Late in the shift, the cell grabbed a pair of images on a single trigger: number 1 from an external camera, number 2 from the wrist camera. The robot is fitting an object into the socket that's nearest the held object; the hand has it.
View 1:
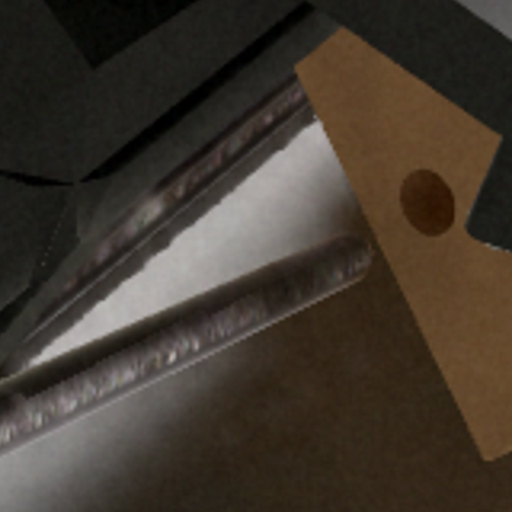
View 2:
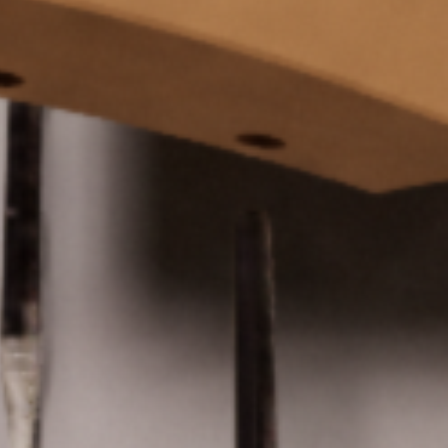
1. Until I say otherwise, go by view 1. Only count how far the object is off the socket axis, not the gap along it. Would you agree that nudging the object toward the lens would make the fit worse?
No
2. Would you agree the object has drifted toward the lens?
No
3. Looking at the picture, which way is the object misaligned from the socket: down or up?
Down
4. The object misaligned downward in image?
Yes
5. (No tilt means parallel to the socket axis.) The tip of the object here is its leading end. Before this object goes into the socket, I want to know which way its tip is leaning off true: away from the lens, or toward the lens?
Away from the lens
